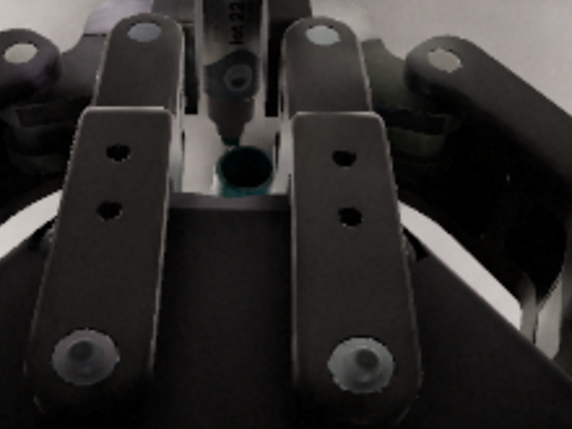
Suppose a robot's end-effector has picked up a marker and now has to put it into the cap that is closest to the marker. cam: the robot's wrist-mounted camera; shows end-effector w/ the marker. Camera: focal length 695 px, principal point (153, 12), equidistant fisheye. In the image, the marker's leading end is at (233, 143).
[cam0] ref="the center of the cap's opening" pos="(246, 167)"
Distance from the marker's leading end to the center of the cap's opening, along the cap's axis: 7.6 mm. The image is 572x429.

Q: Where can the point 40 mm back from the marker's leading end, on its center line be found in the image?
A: (235, 25)

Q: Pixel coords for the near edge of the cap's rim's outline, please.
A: (245, 188)

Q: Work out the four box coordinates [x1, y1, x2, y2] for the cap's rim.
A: [220, 148, 272, 188]

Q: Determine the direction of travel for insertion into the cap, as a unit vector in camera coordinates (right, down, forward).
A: [0.05, 0.78, 0.62]

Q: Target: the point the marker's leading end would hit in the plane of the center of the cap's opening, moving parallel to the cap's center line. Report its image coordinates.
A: (232, 161)

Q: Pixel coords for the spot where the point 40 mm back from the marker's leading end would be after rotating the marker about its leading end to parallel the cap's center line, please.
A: (237, 23)

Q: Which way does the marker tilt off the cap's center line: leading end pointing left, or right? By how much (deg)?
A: Right, 0.6°

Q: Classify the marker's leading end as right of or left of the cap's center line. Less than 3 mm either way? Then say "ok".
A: Left

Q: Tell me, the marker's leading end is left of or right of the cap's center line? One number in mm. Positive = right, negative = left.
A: -3.9

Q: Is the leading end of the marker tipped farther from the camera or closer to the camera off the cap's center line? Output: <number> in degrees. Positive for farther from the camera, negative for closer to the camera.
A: 1.0
